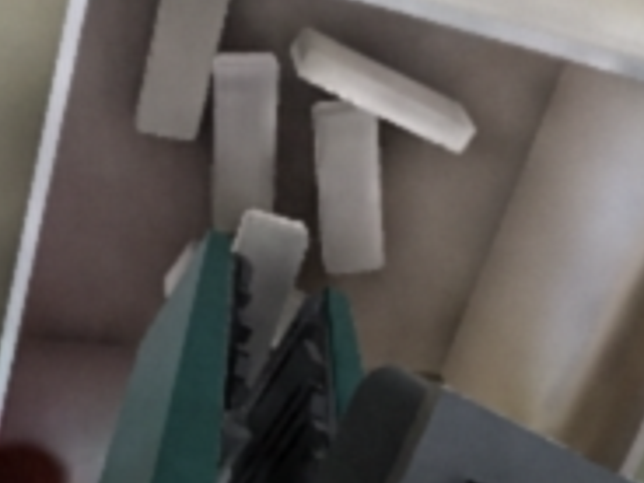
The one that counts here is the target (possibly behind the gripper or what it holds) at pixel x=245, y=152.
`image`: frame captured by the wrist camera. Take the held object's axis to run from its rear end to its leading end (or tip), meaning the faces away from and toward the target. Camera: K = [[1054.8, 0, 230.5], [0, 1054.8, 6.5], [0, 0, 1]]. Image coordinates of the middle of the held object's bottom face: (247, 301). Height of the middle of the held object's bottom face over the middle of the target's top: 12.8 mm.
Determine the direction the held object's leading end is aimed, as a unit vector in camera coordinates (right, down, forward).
[-0.03, -0.21, 0.98]
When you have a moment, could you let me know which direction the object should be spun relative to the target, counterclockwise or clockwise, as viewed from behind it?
Counterclockwise
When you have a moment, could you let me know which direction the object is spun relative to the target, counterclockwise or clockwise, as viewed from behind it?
Clockwise
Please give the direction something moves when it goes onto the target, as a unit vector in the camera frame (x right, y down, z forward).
[-0.06, -0.34, 0.94]
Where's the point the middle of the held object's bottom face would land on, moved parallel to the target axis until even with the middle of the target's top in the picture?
(241, 258)
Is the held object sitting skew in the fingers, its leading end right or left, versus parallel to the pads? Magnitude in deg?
Can't tell exactly from this view: somewhere between 24° left and 7° right. I'd look again from closer, or from another side.
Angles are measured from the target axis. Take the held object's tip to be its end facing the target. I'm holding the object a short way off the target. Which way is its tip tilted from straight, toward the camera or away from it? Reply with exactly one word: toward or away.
away
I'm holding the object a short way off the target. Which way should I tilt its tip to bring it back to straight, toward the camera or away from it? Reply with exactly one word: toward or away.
toward
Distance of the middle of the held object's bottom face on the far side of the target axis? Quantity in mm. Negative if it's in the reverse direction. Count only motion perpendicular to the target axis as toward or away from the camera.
21
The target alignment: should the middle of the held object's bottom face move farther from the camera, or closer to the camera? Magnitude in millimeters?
closer, 21 mm
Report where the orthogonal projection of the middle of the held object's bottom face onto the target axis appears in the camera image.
(251, 189)
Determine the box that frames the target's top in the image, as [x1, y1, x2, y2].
[212, 64, 279, 235]
